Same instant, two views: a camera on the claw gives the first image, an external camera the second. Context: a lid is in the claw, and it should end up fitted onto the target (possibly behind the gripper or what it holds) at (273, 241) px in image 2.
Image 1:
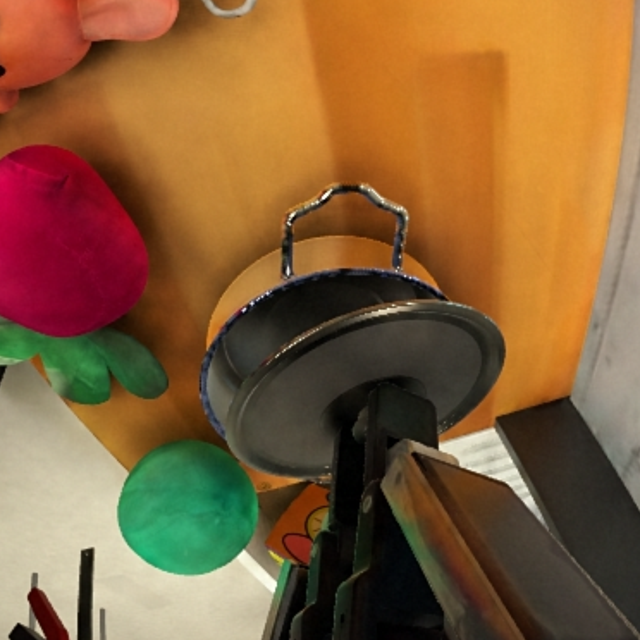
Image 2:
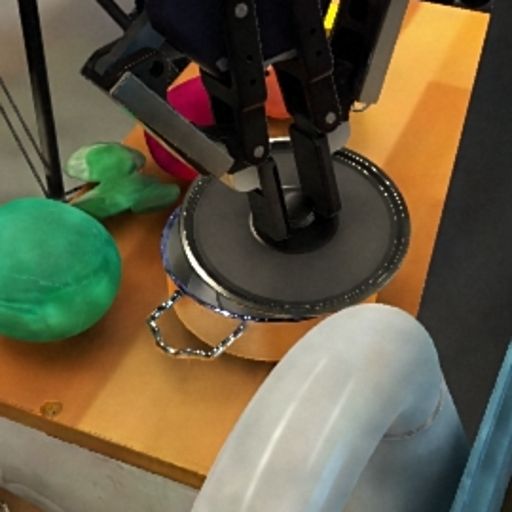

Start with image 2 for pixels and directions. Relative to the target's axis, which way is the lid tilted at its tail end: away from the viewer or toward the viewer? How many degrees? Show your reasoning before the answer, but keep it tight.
If it were straight, the lid would be seen about 50° from end-on
It's seen about 39° from end-on
Its tail end leans 50 - 39 = 11° toward the viewer, so its leading end points away from the viewer
So: 11 degrees toward

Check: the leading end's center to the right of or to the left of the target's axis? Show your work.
Leading end at (293, 224), target at (273, 241)
Gap along the axis ≈ 11.5 mm
Pushed straight on, it lands at (292, 244)
Its miss has a component of 19.5 px to the right
Scale that way ≈ 2.3 px/mm
Offset = 19.5 / 2.3 = 8.5 mm
So: right
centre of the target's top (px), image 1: (340, 387)
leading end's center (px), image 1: (370, 402)
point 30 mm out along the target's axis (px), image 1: (358, 455)
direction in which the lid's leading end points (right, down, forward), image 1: [-0.33, -0.82, 0.46]
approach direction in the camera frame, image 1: [-0.24, -0.75, 0.62]
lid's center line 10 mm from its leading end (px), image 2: (294, 209)
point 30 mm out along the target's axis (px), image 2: (274, 187)
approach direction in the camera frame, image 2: [0.03, 0.73, 0.68]
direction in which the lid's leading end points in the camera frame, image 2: [0.04, 0.59, 0.81]
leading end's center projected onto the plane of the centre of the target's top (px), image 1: (362, 378)
